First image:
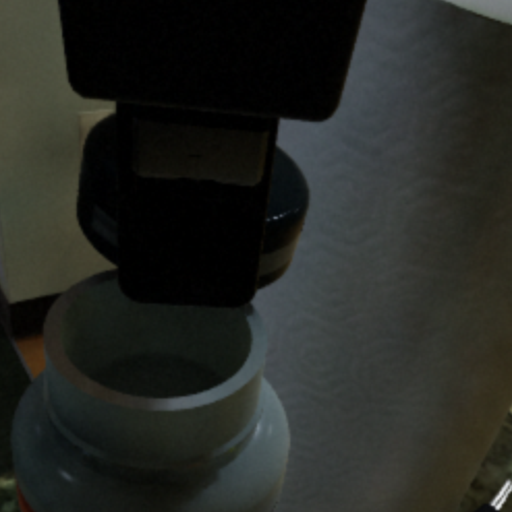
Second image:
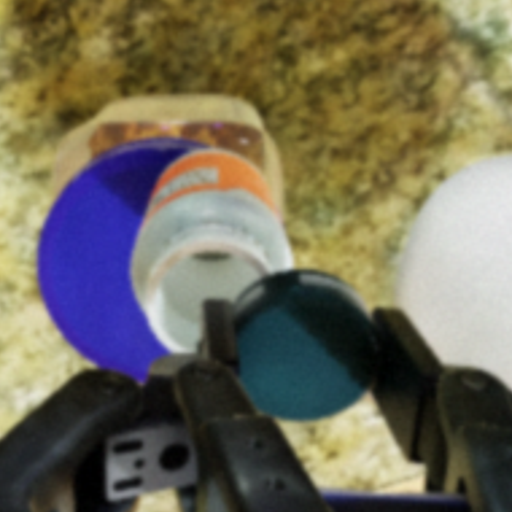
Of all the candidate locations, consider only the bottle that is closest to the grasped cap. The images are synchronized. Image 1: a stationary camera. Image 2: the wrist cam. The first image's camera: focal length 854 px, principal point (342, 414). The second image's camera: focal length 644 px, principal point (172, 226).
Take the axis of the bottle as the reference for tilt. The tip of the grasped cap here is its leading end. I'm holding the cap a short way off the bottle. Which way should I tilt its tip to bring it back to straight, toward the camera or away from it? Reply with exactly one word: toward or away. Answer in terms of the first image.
away
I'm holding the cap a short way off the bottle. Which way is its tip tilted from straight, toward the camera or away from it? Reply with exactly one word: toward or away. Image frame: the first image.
toward
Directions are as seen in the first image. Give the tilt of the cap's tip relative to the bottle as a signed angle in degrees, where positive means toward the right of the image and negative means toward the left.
-8°
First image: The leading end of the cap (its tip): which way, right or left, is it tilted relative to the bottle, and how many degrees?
Left, 8°
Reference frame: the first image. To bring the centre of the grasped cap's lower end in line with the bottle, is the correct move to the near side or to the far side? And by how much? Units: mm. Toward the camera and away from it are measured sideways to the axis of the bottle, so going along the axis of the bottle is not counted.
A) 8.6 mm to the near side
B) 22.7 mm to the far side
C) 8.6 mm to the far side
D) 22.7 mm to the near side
D
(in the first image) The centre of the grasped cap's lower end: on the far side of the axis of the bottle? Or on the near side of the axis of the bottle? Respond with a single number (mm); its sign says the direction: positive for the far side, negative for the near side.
22.7
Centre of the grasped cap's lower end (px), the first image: (188, 228)
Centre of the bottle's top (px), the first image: (158, 331)
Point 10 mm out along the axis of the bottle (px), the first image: (159, 283)
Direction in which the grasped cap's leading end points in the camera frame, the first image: [-0.30, 0.69, 0.66]
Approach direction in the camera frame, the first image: [-0.18, 0.68, 0.71]
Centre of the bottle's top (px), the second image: (211, 304)
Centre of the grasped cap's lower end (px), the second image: (296, 332)
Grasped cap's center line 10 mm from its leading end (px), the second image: (301, 354)
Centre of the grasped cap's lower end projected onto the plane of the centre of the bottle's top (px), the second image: (294, 323)
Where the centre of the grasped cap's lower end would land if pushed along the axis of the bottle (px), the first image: (186, 252)
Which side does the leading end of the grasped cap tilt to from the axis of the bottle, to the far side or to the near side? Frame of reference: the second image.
Near side
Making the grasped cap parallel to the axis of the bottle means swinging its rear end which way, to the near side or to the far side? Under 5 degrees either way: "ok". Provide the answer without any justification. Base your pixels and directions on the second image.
Near side
